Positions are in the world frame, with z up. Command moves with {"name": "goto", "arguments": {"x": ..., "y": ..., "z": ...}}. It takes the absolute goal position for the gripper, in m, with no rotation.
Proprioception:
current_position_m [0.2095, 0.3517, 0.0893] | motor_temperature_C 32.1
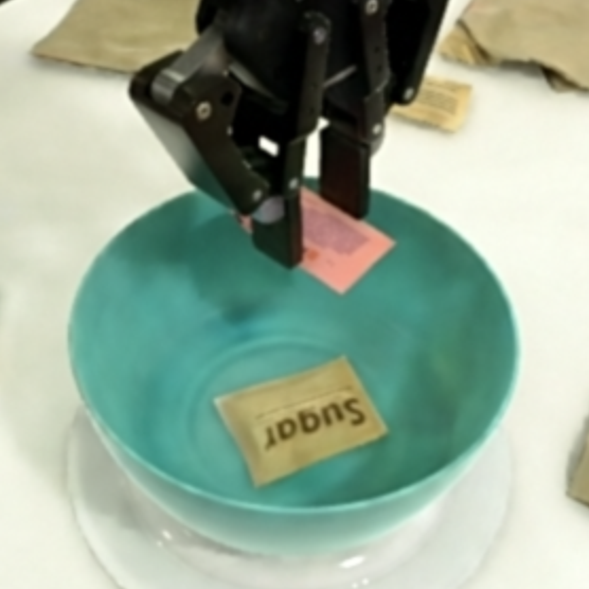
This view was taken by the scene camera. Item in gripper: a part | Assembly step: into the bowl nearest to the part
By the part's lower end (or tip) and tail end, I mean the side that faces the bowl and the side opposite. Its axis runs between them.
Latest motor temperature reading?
32.1 C

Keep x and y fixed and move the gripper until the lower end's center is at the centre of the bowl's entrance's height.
{"name": "goto", "arguments": {"x": 0.2095, "y": 0.3517, "z": 0.0794}}

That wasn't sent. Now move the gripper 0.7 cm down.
{"name": "goto", "arguments": {"x": 0.2095, "y": 0.3517, "z": 0.0823}}
